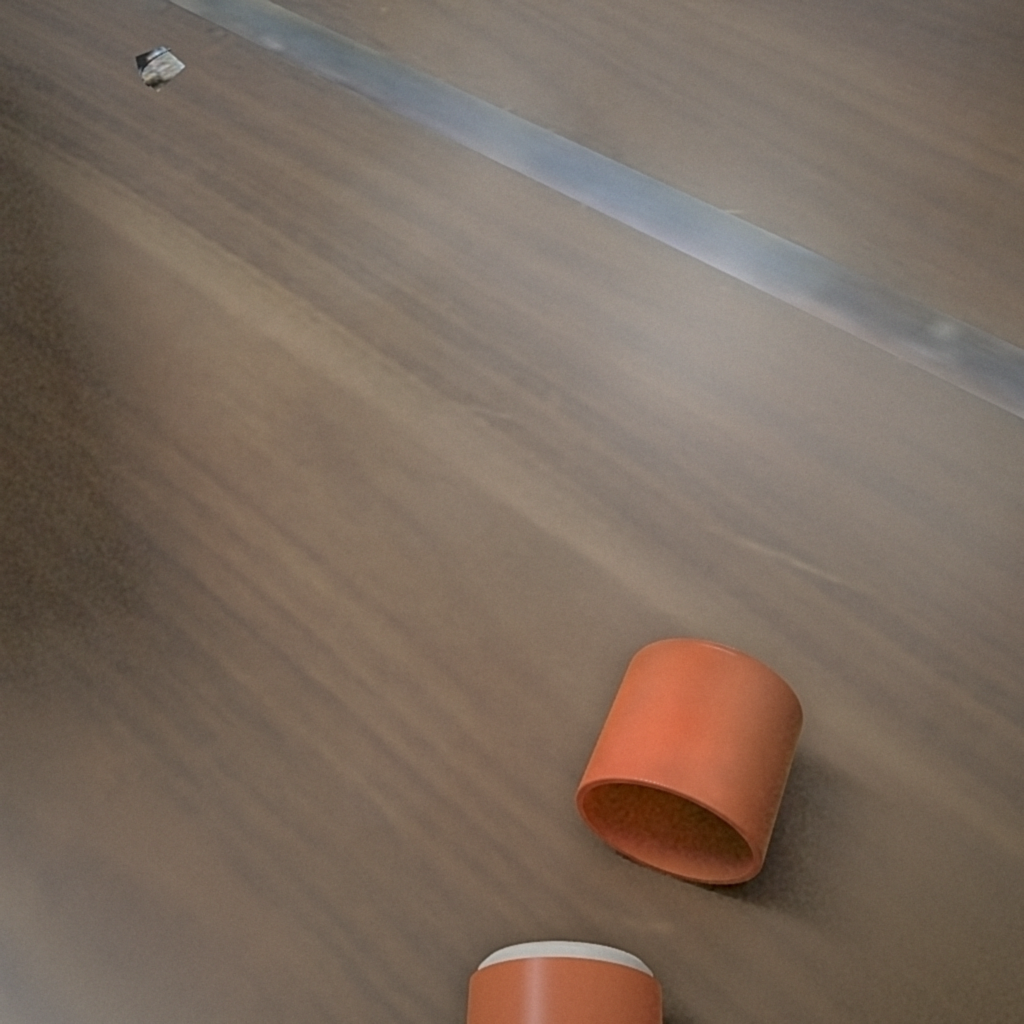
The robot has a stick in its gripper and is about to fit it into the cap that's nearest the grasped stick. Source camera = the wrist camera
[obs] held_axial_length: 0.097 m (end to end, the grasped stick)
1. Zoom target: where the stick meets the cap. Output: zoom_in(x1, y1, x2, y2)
zoom_in(420, 604, 840, 1024)
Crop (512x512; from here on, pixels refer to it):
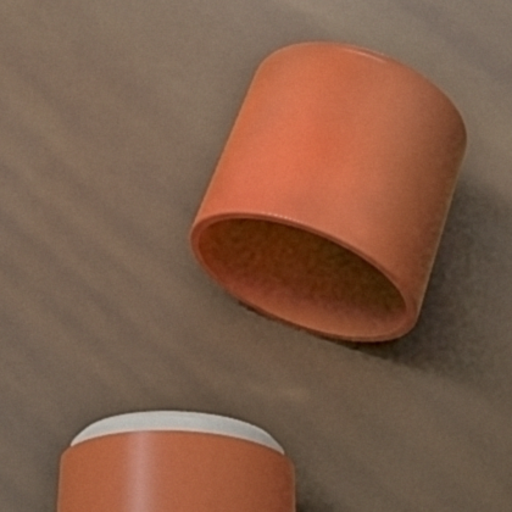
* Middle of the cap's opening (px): (300, 279)
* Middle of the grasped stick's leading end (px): (177, 442)
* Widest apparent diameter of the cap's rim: 222 px
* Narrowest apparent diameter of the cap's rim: 90 px
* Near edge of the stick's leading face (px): (187, 408)
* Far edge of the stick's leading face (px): (168, 473)
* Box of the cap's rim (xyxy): [198, 218, 407, 337]
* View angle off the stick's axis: 73.2 deg
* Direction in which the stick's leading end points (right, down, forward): [0.05, -0.79, 0.61]
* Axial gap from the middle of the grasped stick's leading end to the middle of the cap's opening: 22.6 mm
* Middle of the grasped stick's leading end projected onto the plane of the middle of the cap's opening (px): (246, 259)
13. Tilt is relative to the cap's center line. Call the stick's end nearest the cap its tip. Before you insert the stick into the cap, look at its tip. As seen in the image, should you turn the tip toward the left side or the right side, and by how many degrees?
The right side, 19.7 degrees
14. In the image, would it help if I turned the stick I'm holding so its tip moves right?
Yes
